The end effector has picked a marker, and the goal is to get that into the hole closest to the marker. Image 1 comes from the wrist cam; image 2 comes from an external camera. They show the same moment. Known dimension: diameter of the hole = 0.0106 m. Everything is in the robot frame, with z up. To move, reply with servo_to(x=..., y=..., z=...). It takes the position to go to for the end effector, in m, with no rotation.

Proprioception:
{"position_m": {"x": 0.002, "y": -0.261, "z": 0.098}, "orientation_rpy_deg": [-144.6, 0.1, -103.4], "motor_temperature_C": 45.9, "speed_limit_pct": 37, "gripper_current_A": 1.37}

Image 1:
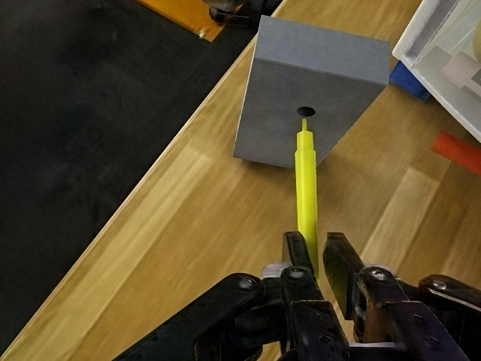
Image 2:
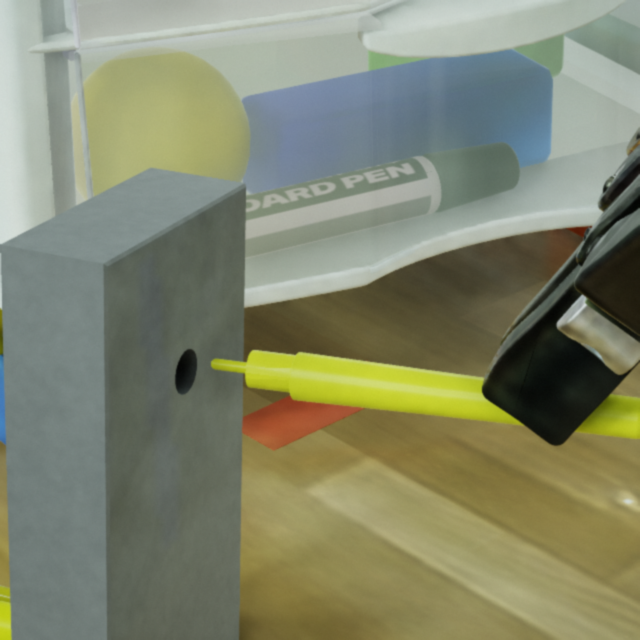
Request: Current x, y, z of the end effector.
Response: {"x": 0.002, "y": -0.261, "z": 0.098}
